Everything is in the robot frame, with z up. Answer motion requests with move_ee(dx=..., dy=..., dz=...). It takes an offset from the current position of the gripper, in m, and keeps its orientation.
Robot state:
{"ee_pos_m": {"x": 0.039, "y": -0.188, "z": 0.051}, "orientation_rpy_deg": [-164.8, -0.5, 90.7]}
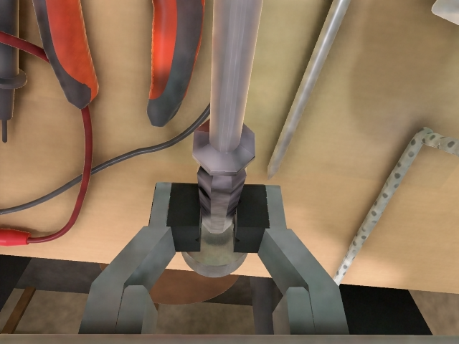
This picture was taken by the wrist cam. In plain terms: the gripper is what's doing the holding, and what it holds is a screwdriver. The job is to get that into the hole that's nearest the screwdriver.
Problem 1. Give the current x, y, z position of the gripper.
{"x": 0.039, "y": -0.188, "z": 0.051}
